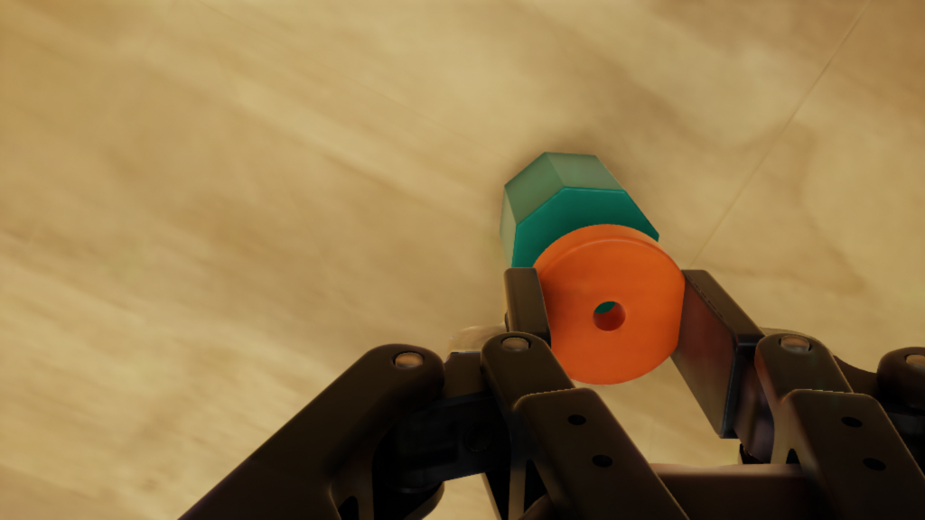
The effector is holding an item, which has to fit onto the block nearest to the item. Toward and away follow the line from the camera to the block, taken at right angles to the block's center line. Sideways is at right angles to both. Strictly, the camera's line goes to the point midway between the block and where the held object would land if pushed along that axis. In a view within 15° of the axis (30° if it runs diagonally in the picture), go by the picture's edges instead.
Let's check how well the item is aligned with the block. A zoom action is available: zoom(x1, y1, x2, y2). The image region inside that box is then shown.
zoom(430, 120, 740, 430)
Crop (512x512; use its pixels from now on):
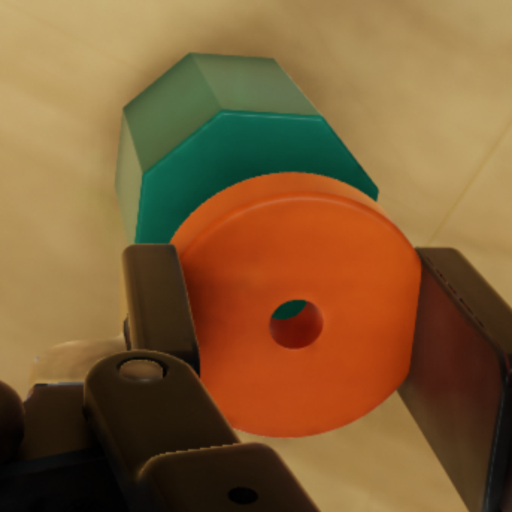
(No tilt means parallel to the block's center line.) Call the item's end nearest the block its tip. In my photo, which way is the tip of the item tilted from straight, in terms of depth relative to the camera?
Away from the camera
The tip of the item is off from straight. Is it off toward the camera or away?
away
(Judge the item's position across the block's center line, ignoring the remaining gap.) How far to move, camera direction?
3.0 mm toward the camera.
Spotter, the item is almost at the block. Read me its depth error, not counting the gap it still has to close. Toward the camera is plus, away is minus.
-3.0 mm
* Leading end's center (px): x=282, y=292
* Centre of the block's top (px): x=254, y=228
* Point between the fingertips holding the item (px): x=283, y=306
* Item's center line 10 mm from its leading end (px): x=295, y=322
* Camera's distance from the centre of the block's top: 18.9 cm
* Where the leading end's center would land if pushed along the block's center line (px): x=258, y=245
